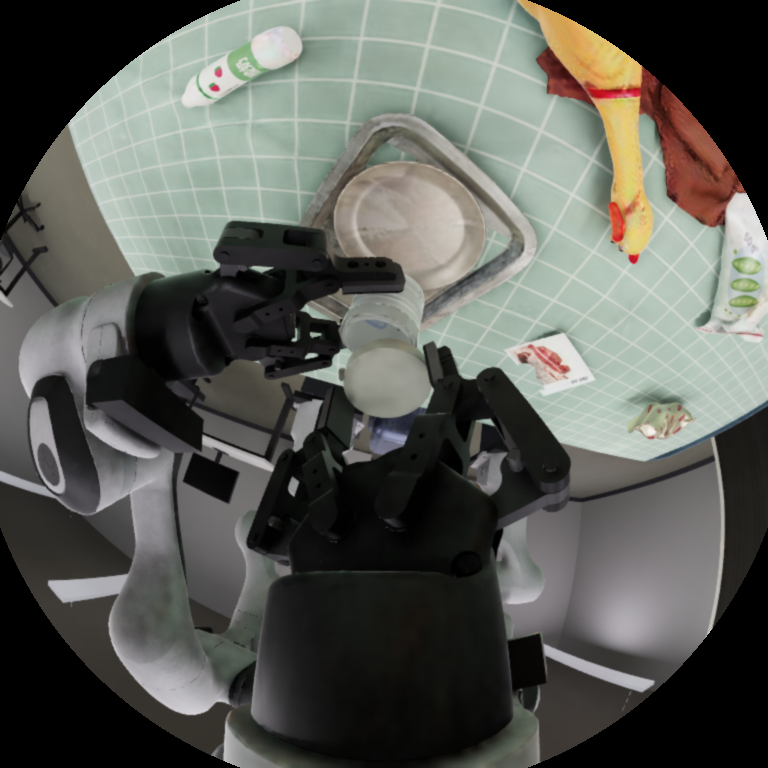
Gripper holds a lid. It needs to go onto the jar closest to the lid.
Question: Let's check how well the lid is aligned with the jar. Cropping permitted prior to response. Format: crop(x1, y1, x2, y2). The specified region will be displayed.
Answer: crop(290, 270, 460, 440)
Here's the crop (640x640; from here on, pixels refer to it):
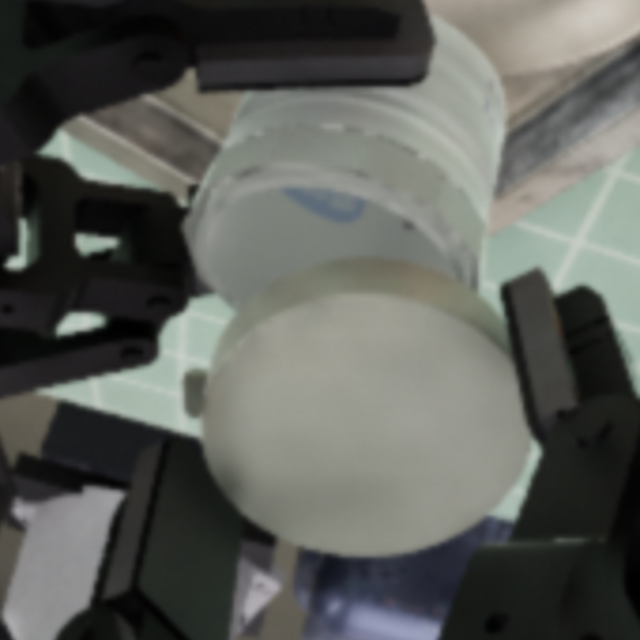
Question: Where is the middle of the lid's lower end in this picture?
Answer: (354, 396)
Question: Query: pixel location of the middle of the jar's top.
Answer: (328, 276)
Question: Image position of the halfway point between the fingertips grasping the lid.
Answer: (360, 411)
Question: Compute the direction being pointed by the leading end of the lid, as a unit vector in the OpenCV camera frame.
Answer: [0.00, -0.61, 0.79]
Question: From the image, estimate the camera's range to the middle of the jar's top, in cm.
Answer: 17.5 cm
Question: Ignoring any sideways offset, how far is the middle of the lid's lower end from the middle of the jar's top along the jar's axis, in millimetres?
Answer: 13.9 mm
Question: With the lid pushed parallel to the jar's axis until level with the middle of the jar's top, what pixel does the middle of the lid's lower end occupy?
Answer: (372, 328)
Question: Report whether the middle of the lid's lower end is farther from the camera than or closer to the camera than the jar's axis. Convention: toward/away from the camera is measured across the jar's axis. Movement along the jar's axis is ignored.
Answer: farther
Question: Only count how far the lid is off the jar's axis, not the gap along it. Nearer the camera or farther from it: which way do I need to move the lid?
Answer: Nearer the camera.
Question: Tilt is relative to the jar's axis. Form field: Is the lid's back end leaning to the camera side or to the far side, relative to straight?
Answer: The back end leans 25.2° to the camera side.
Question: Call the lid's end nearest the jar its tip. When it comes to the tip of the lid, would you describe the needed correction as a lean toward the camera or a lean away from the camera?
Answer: Toward
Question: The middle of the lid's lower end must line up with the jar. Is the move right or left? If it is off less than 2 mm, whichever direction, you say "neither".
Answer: left
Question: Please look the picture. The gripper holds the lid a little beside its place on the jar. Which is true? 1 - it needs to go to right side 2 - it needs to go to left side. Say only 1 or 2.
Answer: 2
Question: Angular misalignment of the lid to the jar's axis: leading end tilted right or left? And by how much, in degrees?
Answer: left, 8.2°
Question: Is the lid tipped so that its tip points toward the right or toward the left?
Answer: Its tip points toward the left.
